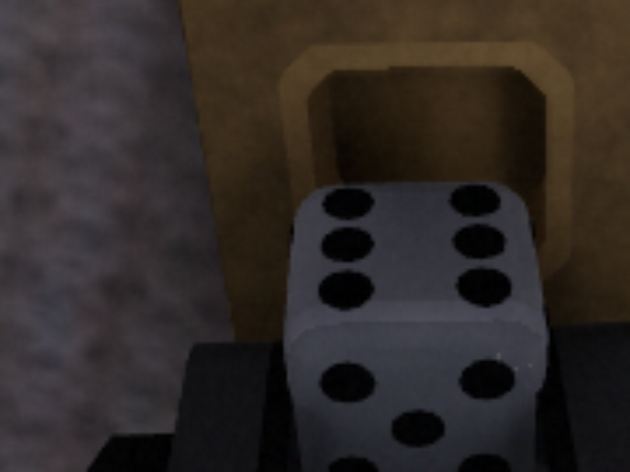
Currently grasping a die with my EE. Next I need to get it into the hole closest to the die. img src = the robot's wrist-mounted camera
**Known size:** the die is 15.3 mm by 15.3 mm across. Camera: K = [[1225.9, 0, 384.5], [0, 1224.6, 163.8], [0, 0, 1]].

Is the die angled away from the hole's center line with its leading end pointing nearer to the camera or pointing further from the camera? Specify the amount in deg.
Nearer, 5.0°

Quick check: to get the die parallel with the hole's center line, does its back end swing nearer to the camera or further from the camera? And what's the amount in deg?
Nearer, 5.0°

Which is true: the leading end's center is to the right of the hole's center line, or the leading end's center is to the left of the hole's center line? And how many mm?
Left, 0.4 mm

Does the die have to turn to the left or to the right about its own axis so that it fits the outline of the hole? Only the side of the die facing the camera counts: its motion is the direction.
Left

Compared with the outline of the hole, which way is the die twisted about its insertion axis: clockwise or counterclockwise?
It's twisted clockwise.

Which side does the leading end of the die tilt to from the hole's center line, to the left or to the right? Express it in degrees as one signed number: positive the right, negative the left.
-6.8

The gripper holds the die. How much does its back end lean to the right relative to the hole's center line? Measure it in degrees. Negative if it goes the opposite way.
6.8
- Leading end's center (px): [411, 255]
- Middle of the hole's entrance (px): [428, 171]
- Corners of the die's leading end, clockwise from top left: [296, 172], [523, 166], [514, 330], [310, 334]
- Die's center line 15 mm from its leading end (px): [417, 425]
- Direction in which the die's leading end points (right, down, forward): [-0.01, -0.60, 0.80]
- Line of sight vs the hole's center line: 31.7°
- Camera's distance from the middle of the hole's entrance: 9.2 cm
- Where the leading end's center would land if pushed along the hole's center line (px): [423, 172]
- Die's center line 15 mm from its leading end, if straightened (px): [389, 406]
